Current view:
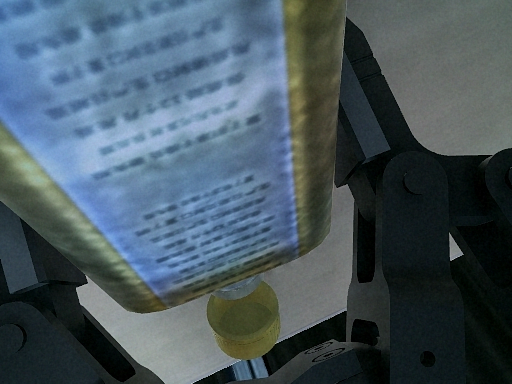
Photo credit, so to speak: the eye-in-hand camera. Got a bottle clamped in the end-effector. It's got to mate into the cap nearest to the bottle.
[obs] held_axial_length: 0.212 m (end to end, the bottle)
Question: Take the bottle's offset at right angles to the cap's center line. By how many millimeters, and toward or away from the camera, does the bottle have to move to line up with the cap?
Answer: 2.8 mm toward the camera.

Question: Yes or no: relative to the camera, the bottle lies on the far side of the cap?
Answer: Yes

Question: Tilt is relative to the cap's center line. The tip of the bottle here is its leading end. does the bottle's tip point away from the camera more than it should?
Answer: yes

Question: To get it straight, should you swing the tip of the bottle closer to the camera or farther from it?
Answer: closer

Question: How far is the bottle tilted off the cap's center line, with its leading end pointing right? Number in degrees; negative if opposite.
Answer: 3

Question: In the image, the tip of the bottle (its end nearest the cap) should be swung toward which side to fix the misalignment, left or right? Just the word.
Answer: left
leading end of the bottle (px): (232, 268)
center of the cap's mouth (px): (242, 306)
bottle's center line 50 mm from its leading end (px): (207, 205)
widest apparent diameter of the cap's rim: 62 px
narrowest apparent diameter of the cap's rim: 54 px
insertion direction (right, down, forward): [0.10, 0.69, 0.72]
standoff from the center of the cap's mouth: 24.4 mm
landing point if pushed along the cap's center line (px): (240, 301)
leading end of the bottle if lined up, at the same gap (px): (234, 273)
